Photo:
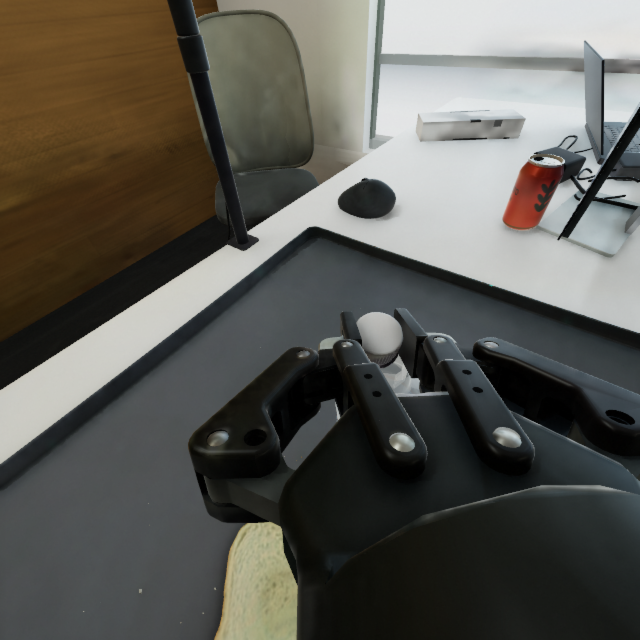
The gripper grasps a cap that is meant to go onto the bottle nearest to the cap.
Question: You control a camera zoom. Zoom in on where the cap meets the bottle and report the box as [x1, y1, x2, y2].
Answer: [310, 300, 430, 420]
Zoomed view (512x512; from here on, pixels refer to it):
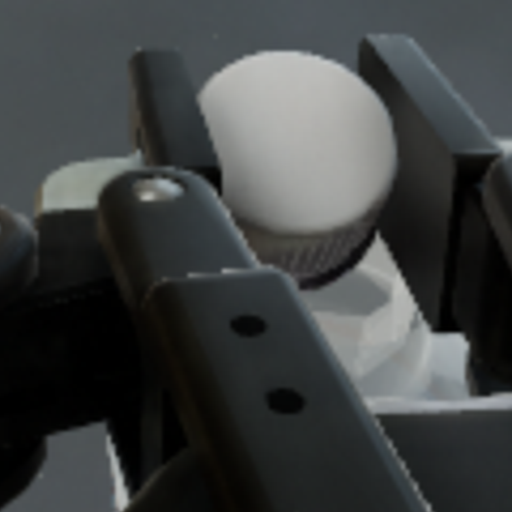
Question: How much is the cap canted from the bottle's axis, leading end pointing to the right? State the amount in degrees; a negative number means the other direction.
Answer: -5.6
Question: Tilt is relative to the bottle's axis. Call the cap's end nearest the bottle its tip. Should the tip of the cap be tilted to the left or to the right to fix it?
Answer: The tip should be tilted to the right.
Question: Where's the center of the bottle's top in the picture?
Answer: (339, 258)
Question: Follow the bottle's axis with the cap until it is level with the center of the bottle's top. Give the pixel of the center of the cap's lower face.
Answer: (269, 229)
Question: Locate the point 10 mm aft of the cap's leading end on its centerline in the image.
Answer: (285, 162)
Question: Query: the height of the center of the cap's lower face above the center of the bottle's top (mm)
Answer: 7.1 mm
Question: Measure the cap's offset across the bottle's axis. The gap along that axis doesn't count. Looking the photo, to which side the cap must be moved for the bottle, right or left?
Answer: Right
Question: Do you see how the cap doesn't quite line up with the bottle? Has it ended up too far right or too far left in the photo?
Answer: It's ended up too far left.
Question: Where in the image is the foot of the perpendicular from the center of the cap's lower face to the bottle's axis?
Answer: (346, 225)
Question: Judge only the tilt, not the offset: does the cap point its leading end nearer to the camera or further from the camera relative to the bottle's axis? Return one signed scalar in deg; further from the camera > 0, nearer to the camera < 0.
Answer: +11.4
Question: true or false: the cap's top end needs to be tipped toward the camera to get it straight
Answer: false
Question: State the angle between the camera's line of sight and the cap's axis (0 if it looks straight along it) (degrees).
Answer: 27.1 degrees
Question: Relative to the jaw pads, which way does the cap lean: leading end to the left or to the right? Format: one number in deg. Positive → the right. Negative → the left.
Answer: -0.2
